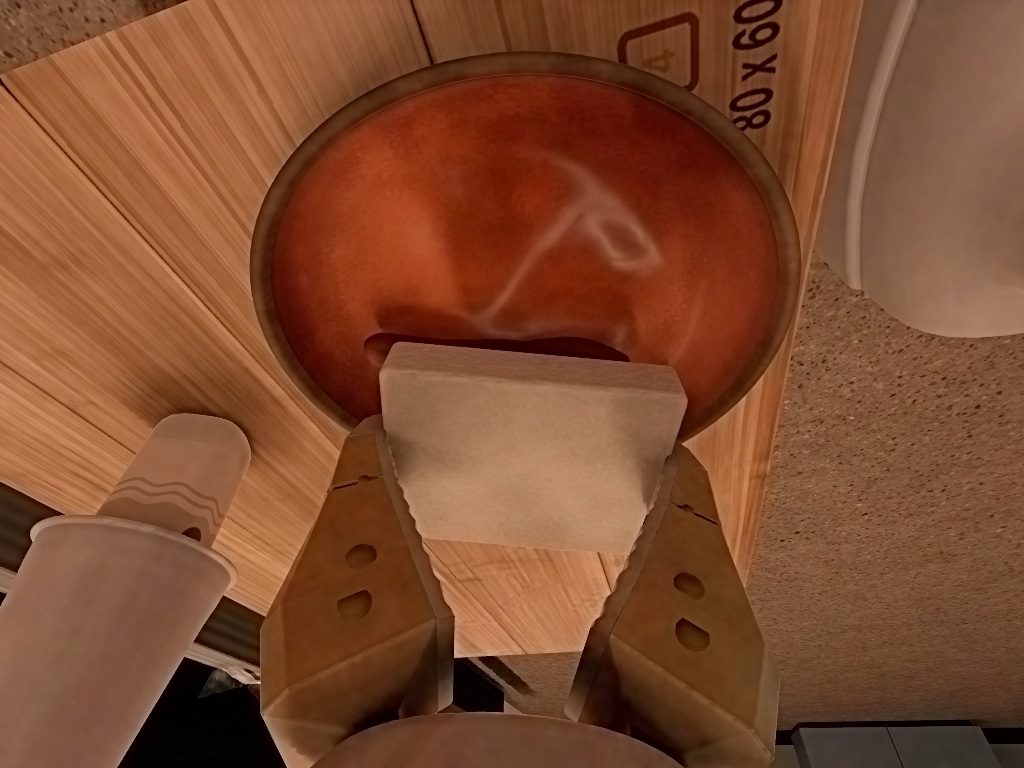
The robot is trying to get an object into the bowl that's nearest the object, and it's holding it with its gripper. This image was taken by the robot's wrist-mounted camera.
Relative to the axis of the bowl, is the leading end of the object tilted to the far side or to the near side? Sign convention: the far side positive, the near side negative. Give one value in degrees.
13
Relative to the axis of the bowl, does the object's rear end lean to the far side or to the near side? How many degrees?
near side, 13°
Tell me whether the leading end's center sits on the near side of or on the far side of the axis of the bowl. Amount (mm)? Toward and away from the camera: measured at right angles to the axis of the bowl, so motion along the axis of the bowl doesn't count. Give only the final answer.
far side, 12.6 mm
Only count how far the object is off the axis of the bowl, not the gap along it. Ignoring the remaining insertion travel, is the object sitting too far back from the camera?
Yes.
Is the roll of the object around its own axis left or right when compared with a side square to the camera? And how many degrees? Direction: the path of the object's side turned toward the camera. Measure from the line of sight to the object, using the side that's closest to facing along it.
right, 4°
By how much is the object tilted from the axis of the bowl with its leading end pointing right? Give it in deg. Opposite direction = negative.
1
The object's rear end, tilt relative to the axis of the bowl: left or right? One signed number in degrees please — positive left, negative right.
1
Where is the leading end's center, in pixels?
(526, 440)
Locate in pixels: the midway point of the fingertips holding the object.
(524, 436)
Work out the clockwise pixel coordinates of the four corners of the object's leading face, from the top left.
(392, 338), (680, 364), (629, 519), (403, 499)
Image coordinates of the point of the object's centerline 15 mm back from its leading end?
(525, 468)
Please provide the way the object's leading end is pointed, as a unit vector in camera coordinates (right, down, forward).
[0.04, -0.56, 0.82]
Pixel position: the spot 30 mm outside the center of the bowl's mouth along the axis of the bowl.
(519, 406)
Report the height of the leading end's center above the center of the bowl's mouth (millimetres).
35.9 mm
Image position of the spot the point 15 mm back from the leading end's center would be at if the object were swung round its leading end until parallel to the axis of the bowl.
(525, 474)
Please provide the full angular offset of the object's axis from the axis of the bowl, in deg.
13°
